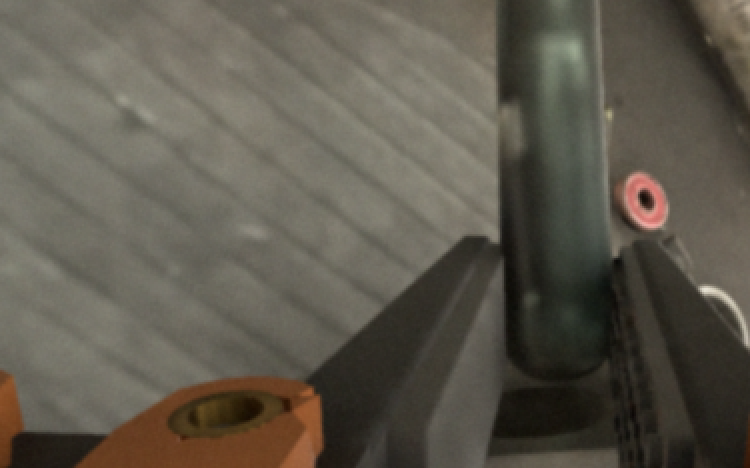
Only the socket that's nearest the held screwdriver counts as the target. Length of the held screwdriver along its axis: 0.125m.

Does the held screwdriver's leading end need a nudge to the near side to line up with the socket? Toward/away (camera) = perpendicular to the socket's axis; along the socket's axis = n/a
Yes

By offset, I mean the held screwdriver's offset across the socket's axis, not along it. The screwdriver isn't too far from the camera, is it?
Yes, it is.

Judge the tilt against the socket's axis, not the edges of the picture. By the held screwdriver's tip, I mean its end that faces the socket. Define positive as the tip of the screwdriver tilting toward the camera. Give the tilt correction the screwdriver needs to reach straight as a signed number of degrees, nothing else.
3

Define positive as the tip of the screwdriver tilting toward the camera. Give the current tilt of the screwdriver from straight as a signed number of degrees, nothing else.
-3

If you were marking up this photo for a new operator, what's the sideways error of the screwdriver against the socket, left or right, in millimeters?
Right, 4.2 mm

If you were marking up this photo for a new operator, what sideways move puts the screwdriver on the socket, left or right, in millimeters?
Left, 4.2 mm
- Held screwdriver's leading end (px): x=561, y=379
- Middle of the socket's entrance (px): x=535, y=410
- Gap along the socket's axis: 1.3 mm
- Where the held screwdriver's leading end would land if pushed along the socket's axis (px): x=561, y=386
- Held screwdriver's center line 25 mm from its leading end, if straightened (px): x=553, y=224
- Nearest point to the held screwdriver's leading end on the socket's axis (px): x=534, y=402
